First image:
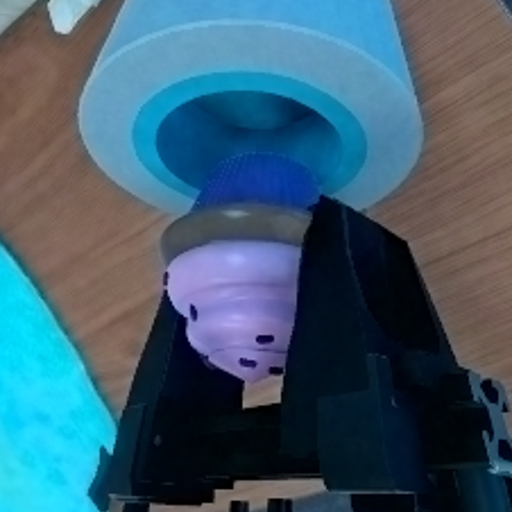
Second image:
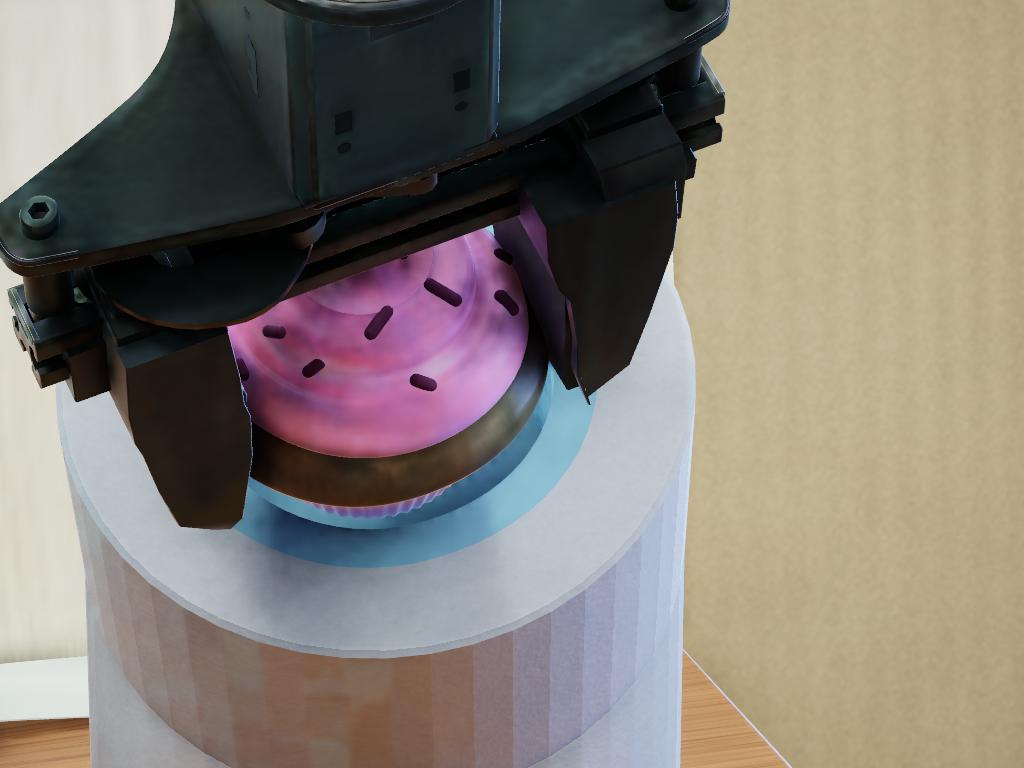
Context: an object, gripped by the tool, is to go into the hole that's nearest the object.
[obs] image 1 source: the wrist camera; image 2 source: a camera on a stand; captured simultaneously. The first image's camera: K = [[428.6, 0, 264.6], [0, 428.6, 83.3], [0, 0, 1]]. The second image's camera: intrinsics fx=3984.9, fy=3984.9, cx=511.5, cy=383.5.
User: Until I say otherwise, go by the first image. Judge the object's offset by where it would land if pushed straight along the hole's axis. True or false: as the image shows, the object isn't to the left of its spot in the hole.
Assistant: True
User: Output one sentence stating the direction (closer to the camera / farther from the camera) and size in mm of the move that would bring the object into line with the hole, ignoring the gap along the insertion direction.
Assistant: Move it 10 mm closer to the camera.
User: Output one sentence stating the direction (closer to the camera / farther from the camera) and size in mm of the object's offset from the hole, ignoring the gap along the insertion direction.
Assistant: The object is 10 mm farther from the camera.
